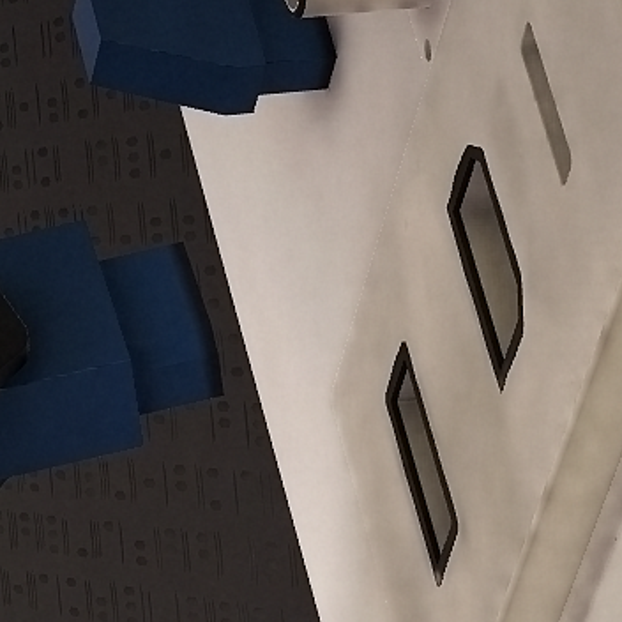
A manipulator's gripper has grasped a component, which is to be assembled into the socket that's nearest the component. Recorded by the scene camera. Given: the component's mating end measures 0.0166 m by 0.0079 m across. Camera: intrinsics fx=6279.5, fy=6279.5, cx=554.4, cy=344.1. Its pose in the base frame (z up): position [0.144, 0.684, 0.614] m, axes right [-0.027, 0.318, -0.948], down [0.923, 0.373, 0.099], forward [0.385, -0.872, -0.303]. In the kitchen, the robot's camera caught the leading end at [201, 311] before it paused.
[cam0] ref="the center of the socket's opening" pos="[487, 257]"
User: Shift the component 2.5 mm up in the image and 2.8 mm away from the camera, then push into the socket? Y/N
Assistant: No. That move goes the wrong way. Swing the component's rear end 7 degrees up in the image and 9 degrees toward the camera, pivoting on its leading end. Twist it 15 degrees clockwise, as seen from its rear end. Shift the component 2.5 mm up in the image and 2.8 mm toward the camera. Then push it straight in.

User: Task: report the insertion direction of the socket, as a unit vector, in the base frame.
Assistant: [0.00, 0.00, -1.00]

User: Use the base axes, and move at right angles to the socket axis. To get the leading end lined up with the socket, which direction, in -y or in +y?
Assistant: +y

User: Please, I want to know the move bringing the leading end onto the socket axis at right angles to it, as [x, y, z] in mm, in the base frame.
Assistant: [-3.4, 1.6, 0.0]

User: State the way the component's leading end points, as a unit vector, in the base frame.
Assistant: [-0.18, 0.09, -0.98]

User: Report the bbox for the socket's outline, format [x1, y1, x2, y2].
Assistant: [452, 142, 523, 372]

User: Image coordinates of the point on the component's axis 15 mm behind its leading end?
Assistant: [53, 346]

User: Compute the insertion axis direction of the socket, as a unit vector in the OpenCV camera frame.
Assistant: [0.95, -0.10, 0.30]

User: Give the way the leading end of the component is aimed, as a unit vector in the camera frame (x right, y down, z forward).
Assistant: [0.96, -0.23, 0.15]

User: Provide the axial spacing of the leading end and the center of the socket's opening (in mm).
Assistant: 29.1 mm

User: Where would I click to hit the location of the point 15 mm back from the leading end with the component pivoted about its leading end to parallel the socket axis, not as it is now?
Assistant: [53, 326]

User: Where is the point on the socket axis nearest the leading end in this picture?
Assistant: [205, 285]

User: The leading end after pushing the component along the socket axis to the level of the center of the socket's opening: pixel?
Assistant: [481, 283]
